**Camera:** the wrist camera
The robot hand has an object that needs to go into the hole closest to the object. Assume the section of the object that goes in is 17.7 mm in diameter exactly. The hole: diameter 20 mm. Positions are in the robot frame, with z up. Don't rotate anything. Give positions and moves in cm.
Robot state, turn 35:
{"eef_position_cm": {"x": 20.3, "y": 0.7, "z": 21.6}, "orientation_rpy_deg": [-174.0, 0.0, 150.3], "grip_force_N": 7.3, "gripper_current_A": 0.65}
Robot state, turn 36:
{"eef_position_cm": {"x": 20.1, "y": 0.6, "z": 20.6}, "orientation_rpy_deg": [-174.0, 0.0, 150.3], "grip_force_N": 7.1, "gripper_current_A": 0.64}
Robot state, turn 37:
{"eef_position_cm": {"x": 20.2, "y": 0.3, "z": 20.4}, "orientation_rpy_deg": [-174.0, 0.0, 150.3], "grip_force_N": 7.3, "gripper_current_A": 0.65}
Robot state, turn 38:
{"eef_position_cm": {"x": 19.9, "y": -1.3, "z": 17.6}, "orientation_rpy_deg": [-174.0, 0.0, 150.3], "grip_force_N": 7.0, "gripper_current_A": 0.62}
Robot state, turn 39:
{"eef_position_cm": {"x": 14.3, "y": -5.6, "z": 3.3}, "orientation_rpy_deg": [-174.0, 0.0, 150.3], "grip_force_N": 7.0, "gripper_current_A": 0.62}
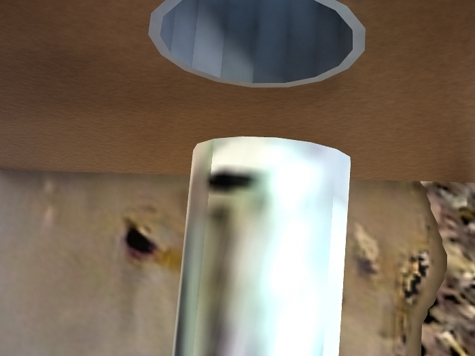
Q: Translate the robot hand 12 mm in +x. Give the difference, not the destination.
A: {"x": 1.2, "y": 0.0, "z": 0.0}
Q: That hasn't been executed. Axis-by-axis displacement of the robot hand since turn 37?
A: {"x": -5.9, "y": -5.9, "z": -17.1}
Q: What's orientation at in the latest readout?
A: [-174.0, 0.0, 150.3]
